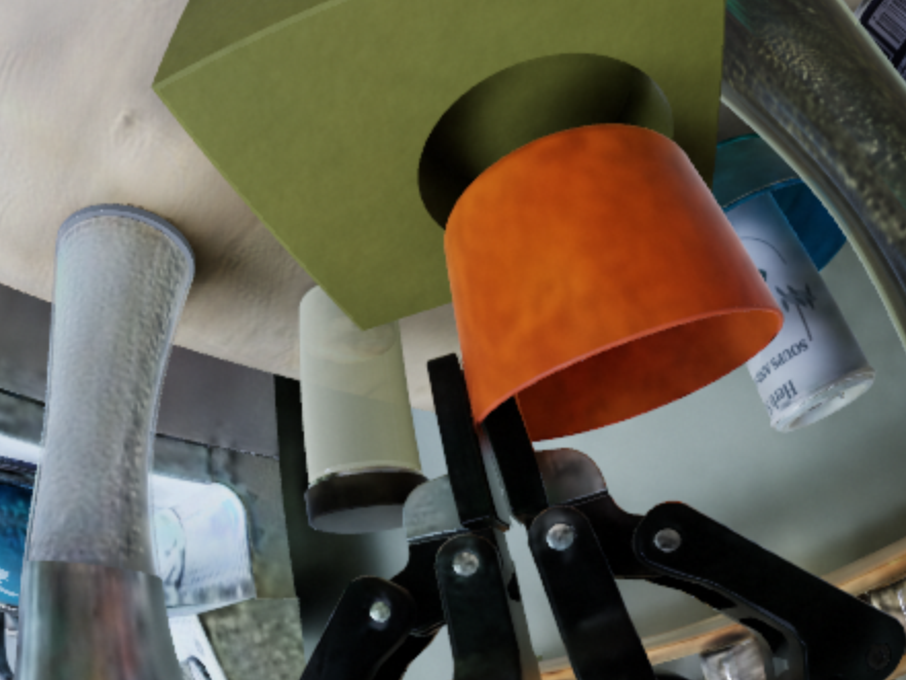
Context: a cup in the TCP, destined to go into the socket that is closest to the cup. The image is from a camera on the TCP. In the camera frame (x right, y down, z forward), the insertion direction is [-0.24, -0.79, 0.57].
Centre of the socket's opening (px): (551, 165)
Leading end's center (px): (566, 204)
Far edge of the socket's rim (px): (580, 236)
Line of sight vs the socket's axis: 47 degrees
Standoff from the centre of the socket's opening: 11.5 mm
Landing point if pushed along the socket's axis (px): (553, 174)
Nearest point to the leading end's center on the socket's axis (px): (563, 196)
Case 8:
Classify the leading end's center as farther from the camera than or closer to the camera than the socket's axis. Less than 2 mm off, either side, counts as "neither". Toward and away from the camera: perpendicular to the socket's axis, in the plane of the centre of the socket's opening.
Farther
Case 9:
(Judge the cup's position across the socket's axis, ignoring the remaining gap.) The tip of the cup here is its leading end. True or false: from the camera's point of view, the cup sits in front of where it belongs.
False
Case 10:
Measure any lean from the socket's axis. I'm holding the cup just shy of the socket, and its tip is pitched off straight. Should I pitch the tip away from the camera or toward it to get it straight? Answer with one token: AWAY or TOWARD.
AWAY
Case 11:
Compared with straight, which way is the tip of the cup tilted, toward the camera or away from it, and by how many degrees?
Toward the camera, 6°
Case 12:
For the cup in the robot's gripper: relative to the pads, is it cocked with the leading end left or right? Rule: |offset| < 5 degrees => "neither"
neither
